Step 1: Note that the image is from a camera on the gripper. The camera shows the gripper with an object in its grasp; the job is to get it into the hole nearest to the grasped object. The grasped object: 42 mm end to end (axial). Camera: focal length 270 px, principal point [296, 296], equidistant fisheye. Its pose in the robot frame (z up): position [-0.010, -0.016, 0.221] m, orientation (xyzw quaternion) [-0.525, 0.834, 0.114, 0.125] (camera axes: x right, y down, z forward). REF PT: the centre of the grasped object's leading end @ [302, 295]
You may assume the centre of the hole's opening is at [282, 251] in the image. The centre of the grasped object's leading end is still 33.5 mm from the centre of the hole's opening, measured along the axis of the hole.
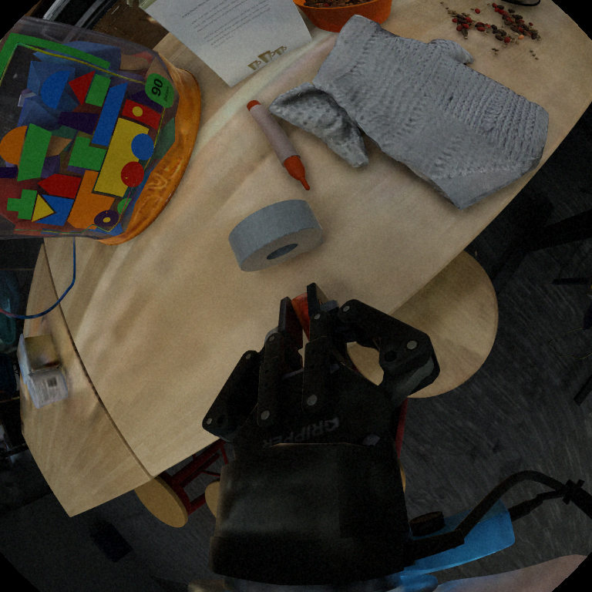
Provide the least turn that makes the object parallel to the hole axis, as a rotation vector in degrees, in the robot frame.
[0, -5, -1]
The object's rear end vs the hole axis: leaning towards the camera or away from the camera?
Towards
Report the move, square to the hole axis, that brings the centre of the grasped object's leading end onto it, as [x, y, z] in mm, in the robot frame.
[0.0, -4.3, 13.4]
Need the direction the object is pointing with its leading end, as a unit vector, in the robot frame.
[1.00, 0.01, -0.10]
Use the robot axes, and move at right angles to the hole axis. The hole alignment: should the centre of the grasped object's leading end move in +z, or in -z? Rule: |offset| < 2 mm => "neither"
+z
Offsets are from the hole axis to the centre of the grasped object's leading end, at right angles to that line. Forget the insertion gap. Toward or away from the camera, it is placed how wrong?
Too far away from the camera
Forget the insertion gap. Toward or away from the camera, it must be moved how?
Toward the camera
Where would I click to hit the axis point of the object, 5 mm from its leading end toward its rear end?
[305, 301]
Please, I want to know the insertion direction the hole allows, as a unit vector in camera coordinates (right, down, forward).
[-0.42, -0.90, 0.09]
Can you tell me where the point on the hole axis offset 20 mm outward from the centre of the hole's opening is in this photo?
[294, 276]
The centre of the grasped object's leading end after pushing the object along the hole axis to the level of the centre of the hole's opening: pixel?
[284, 255]
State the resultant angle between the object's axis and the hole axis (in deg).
5.6°
